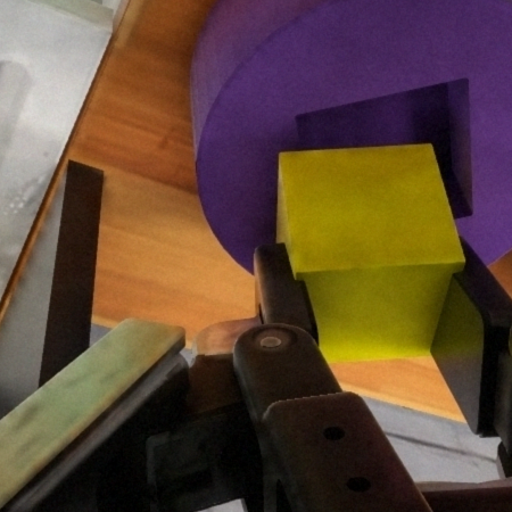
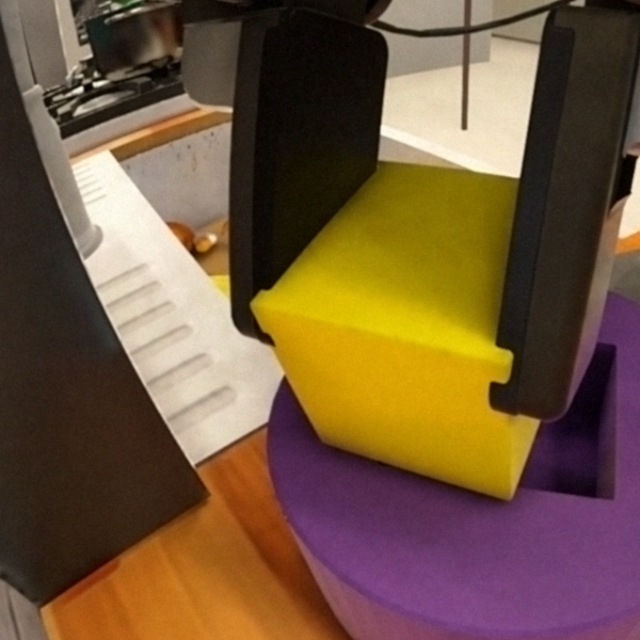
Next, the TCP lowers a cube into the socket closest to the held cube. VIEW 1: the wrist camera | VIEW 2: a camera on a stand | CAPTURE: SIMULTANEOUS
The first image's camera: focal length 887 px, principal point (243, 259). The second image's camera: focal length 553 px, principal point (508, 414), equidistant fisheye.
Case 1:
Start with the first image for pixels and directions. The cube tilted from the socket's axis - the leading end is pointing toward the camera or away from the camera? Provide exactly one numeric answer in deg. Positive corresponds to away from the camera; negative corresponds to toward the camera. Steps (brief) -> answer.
If it were straight, the cube would be seen about 39° from end-on
It's seen about 49° from end-on
Its rear end leans 49 - 39 = 10° away from the camera, so its leading end points toward the camera
=> -10
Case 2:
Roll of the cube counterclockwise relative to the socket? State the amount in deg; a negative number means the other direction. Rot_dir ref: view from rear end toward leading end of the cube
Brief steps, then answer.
Across its leading end, its midline runs from (277, 204) to (420, 196)
Matched to the socket, that would run from (278, 213) to (421, 188)
So it's rolled about 10° clockwise
=> -10
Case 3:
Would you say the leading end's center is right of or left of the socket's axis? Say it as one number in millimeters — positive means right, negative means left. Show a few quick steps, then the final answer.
Leading end at (349, 200), socket at (388, 168)
Gap along the axis ≈ 3.4 mm
Pushed straight in, it lands at (346, 190)
Its miss has a component of 47.4 px left
Scale that way ≈ 5.03 px/mm
Offset = 47.4 / 5.03 = 9.4 mm
=> -9.4
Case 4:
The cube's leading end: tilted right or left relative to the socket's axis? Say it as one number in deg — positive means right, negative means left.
4
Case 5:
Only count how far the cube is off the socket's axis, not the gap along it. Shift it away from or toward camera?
Toward
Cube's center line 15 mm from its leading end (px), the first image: (360, 259)
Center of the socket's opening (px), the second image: (511, 397)
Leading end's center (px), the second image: (449, 387)
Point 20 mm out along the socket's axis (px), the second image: (521, 290)
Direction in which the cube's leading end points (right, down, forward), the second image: [0.01, 0.55, 0.84]
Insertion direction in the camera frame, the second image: [-0.06, 0.68, 0.73]
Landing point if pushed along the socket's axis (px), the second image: (450, 403)
